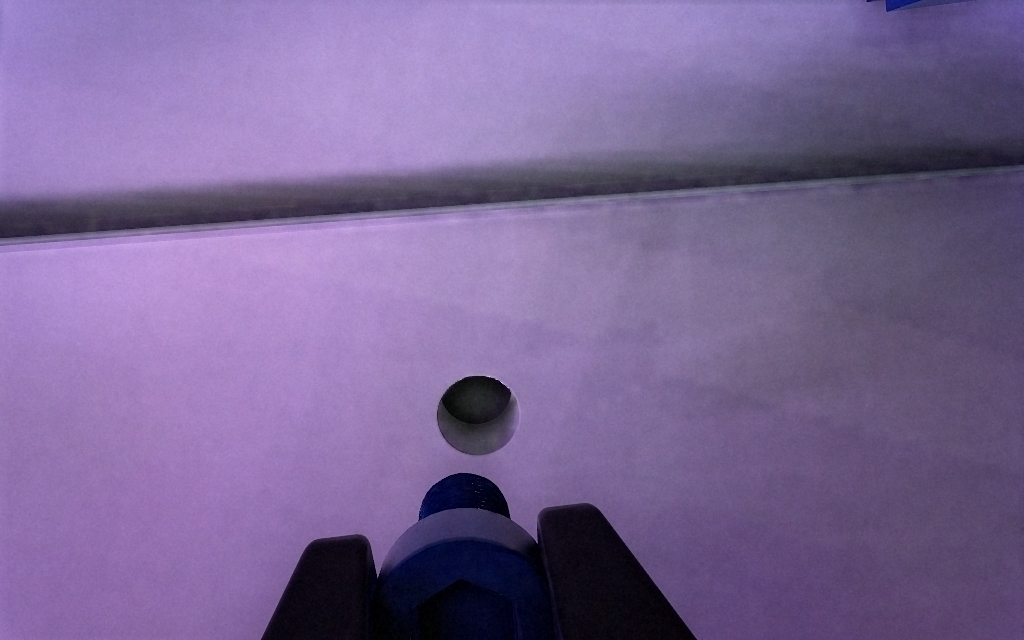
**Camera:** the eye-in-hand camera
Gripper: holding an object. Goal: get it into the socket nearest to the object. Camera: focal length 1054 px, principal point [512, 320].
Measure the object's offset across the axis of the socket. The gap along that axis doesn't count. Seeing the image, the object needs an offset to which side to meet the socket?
The right

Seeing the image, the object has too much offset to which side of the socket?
The left

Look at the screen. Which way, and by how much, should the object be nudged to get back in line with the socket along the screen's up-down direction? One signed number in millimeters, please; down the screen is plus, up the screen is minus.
-3.9 mm

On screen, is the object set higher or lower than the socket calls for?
lower

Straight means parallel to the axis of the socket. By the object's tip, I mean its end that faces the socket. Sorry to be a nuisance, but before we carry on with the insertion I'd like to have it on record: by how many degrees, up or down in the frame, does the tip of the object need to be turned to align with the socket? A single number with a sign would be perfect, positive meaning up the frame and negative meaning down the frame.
+4°

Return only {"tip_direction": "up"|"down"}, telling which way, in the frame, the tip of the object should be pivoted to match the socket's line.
{"tip_direction": "up"}
